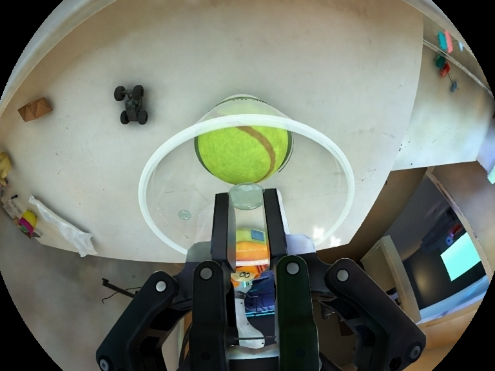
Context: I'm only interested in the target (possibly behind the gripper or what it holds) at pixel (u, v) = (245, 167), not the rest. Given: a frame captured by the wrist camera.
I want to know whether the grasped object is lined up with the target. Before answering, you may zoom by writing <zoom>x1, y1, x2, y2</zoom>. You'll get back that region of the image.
<zoom>210, 150, 310, 250</zoom>
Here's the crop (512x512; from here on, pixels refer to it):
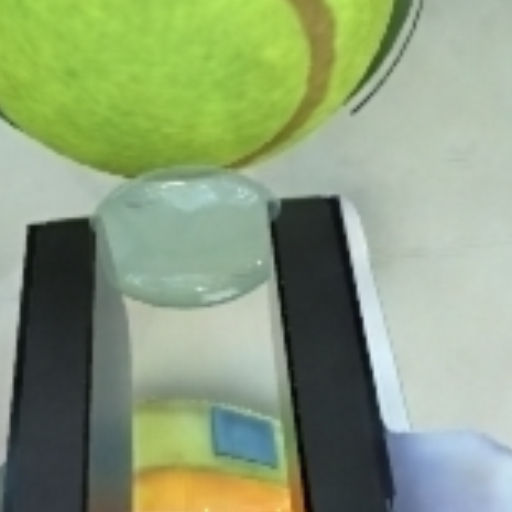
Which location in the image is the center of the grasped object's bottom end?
x=187, y=217
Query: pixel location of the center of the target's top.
x=179, y=91
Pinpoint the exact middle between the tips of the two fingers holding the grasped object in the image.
x=193, y=268
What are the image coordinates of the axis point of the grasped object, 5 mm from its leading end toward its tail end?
x=189, y=257
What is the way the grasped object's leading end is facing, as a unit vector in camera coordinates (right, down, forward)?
[-0.05, -0.78, 0.62]
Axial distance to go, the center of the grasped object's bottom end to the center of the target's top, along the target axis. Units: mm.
16.4 mm
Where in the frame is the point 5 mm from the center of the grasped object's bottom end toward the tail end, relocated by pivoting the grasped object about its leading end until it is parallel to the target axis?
x=190, y=252
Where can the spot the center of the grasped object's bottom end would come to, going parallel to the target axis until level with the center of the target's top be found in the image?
x=179, y=117
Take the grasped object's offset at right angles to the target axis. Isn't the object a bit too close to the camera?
No
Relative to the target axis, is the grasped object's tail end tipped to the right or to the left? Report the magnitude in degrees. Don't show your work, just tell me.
1° left
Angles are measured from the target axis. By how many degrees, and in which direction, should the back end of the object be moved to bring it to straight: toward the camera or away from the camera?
8°, toward the camera
